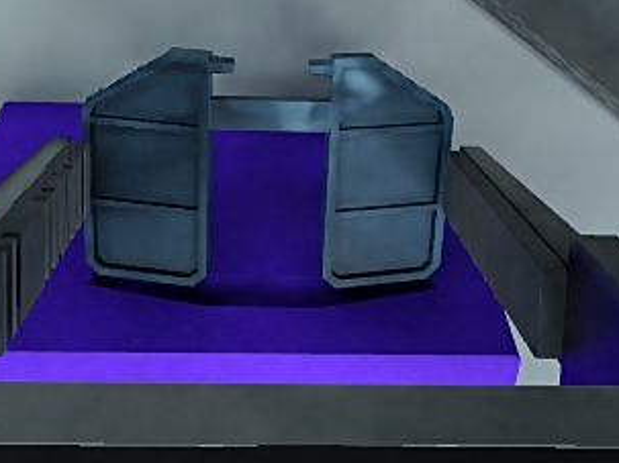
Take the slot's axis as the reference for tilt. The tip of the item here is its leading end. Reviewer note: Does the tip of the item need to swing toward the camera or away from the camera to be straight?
The tip needs to swing 10.0° away from the camera.
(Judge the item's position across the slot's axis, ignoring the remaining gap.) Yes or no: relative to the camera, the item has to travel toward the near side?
No
